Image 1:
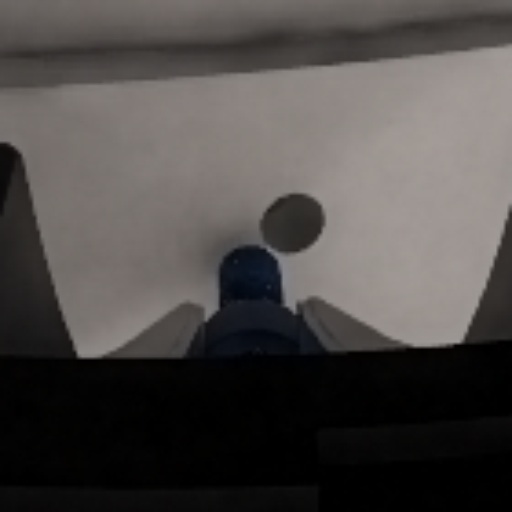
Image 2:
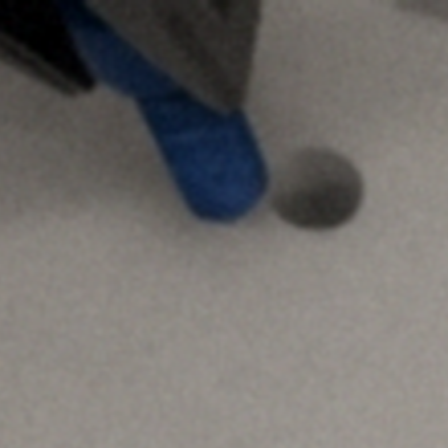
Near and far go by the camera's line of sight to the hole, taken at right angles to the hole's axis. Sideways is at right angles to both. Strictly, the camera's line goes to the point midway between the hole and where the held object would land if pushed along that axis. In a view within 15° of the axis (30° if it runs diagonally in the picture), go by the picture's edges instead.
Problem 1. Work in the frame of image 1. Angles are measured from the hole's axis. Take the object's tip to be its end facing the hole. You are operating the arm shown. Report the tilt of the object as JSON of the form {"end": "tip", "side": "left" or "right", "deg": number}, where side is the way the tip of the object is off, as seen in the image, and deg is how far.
{"end": "tip", "side": "right", "deg": 13}
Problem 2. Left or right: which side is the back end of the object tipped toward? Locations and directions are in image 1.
Left
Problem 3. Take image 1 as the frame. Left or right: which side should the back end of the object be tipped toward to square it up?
Right
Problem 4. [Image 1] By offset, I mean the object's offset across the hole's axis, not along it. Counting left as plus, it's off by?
9 mm
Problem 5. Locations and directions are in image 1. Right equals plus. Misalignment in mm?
-9 mm
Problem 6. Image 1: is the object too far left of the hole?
yes
